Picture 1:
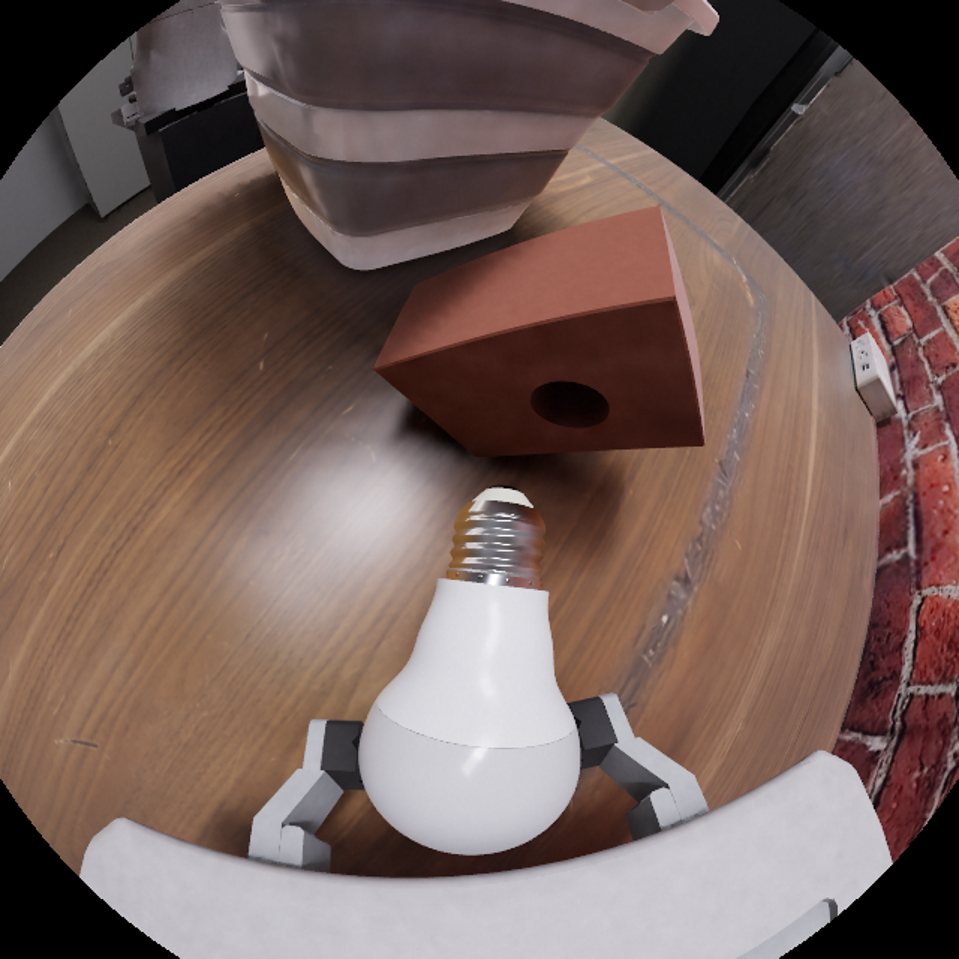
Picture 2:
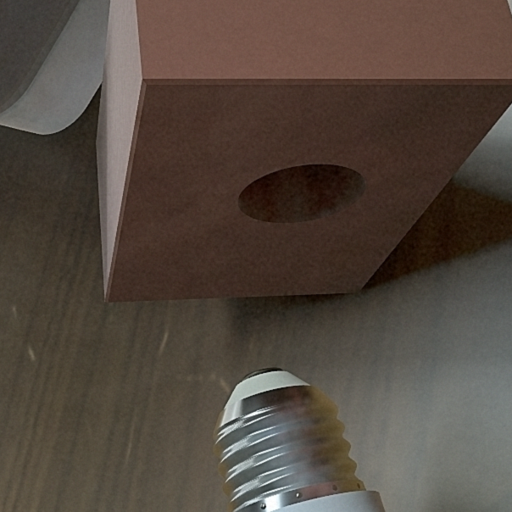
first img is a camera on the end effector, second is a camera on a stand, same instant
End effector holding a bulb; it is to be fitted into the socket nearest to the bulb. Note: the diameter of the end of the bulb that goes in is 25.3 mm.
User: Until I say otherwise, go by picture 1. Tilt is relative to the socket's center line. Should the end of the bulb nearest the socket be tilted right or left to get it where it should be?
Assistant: right
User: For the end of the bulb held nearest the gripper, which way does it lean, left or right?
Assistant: right
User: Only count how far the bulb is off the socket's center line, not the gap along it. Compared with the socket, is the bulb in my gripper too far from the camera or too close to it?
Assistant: It's too close to the camera.
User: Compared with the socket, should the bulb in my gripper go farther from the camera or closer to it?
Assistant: It should go farther from the camera.
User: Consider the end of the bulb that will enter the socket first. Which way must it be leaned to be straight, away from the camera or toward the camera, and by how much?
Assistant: Away from the camera, 5°
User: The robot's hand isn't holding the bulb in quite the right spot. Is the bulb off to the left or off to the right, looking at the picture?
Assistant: It's off to the left.
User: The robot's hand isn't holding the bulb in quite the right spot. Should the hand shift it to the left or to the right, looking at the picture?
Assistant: It should shift it to the right.
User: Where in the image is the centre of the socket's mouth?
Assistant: (569, 406)
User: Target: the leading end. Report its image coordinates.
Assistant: (505, 486)
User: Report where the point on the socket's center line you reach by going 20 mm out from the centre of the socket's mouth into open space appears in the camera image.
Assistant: (560, 460)
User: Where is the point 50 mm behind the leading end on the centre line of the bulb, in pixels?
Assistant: (482, 667)
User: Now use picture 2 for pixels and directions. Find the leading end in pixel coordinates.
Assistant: (260, 372)
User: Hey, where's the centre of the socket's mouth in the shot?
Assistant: (301, 195)
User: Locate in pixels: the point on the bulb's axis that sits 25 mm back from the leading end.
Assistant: (295, 500)
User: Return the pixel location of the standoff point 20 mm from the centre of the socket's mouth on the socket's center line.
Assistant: (316, 286)
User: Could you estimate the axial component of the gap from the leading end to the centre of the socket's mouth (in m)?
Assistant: 0.0336 m
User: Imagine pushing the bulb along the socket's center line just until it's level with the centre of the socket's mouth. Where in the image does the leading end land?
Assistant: (240, 218)
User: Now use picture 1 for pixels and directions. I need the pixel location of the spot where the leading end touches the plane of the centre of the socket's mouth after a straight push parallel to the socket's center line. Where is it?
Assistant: (527, 390)
